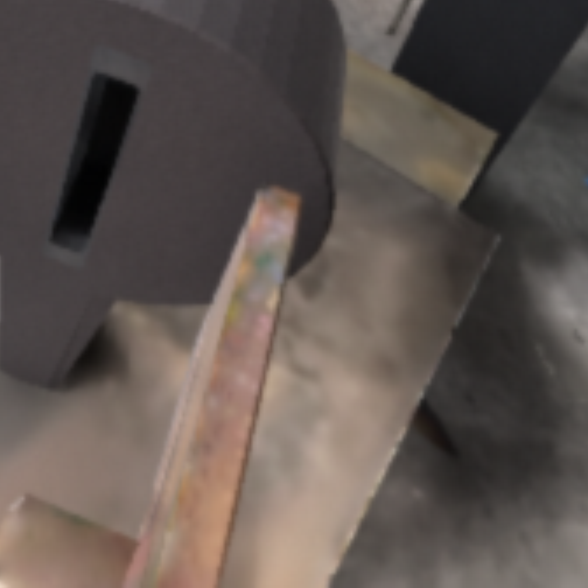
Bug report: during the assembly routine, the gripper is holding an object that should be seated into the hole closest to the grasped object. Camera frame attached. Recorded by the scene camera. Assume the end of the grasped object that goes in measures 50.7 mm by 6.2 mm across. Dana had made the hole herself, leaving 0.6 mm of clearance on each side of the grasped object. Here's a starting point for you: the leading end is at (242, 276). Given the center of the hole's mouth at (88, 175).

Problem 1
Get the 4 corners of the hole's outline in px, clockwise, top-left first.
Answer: (94, 70), (141, 87), (83, 255), (48, 242)
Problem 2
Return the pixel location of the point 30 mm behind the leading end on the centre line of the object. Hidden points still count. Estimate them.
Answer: (191, 477)
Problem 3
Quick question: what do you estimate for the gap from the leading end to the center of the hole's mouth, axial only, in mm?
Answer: 9.9 mm
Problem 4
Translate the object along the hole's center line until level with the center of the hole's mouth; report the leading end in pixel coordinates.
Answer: (252, 224)
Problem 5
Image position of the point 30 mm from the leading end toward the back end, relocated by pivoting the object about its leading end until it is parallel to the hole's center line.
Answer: (204, 483)
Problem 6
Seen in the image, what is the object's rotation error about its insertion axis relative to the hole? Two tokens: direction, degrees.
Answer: anticlockwise 5.3
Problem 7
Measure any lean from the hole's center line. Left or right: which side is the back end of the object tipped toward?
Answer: Left
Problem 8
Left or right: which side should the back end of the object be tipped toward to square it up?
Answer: Right
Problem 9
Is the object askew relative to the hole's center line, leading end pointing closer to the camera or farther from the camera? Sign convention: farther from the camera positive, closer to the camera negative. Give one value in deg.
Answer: 1.1
